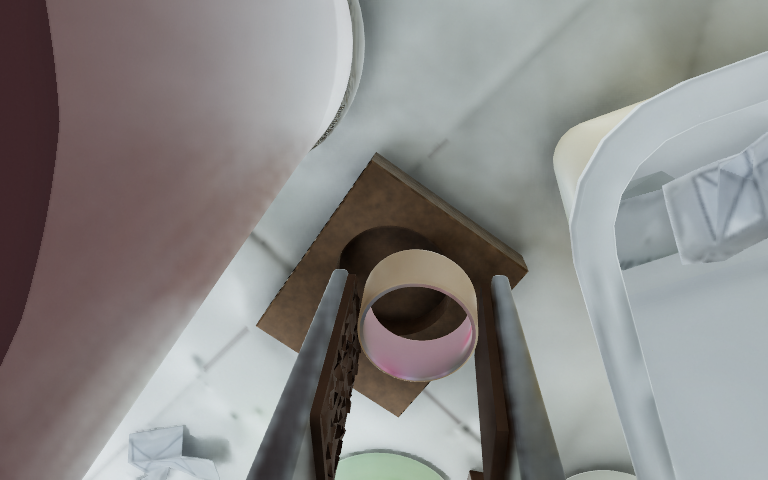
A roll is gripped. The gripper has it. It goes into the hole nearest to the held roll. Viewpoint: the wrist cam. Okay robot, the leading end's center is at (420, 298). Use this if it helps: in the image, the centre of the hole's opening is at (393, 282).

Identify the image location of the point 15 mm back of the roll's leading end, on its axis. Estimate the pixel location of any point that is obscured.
(418, 330)

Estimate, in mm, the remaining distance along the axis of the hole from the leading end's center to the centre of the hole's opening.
14.1 mm

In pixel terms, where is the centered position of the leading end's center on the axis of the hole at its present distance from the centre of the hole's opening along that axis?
(390, 302)

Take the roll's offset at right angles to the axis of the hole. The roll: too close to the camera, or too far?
Too close

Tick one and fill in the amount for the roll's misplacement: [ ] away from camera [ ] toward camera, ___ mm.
Toward camera, 2.3 mm

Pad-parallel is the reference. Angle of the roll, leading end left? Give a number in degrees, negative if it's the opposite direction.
0

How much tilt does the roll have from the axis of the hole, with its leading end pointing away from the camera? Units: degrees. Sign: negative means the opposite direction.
-7

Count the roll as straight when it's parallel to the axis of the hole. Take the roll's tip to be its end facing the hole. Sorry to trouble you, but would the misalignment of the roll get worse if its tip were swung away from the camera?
No
